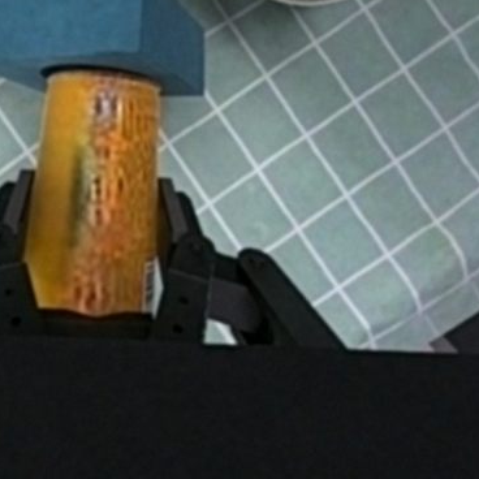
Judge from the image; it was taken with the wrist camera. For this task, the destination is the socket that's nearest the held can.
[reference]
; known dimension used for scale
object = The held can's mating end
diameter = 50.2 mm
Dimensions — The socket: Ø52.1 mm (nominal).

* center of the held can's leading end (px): (104, 83)
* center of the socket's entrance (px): (97, 79)
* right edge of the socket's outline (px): (155, 85)
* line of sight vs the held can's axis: 79°
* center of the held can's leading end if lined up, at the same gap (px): (97, 82)
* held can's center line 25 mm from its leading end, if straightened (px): (98, 142)
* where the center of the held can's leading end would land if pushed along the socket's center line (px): (104, 79)
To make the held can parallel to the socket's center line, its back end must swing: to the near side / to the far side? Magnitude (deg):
near side, 1°
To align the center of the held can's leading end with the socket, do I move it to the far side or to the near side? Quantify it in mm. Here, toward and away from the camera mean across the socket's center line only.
Can't tell exactly from this view: somewhere between 9 mm to the near side and 3 mm to the far side. A closer look or another angle would help.
